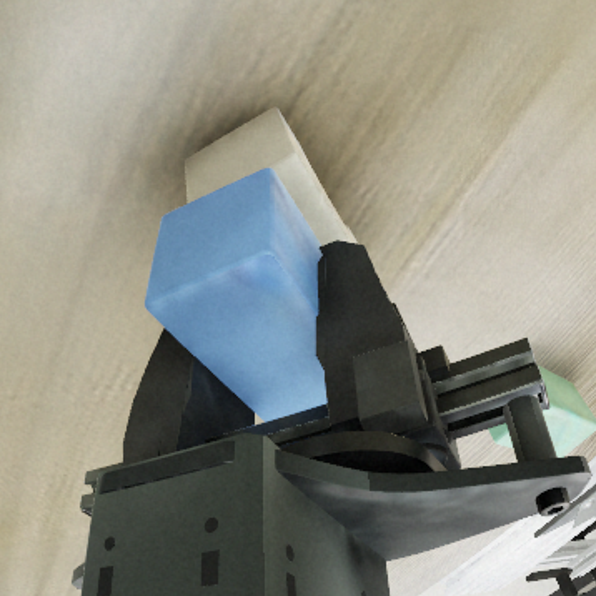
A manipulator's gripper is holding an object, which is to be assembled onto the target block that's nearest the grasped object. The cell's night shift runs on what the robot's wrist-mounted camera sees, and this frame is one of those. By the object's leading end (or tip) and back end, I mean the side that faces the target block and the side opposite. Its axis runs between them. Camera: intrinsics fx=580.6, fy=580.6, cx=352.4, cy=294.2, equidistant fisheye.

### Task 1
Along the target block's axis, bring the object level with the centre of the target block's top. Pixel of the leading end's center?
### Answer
(274, 266)
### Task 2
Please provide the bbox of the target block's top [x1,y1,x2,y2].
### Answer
[186, 152, 394, 361]
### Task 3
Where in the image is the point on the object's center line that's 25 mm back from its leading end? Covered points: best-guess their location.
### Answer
(280, 357)
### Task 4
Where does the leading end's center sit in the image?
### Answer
(277, 277)
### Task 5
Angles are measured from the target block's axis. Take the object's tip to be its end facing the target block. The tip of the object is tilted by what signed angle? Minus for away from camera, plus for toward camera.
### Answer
+3.2°
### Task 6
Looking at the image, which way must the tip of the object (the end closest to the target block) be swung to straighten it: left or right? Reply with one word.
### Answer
left
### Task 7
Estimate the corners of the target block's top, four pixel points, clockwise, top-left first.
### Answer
(186, 217), (298, 152), (394, 315), (306, 361)
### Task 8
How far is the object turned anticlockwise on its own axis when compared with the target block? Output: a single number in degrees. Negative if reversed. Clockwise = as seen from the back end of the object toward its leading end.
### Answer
-0.5
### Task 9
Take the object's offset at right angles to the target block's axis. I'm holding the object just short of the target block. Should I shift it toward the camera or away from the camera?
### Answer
I should shift it away from the camera.
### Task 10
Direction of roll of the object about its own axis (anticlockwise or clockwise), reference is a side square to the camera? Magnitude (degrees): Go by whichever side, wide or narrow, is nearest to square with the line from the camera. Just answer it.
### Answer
Anticlockwise, 26.9 deg
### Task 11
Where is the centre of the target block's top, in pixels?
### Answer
(302, 271)
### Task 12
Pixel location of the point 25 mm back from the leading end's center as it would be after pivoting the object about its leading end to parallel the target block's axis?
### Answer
(298, 349)
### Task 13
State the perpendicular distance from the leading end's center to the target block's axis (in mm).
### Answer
7.7 mm
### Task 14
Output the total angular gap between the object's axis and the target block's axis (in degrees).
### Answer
10.5 deg
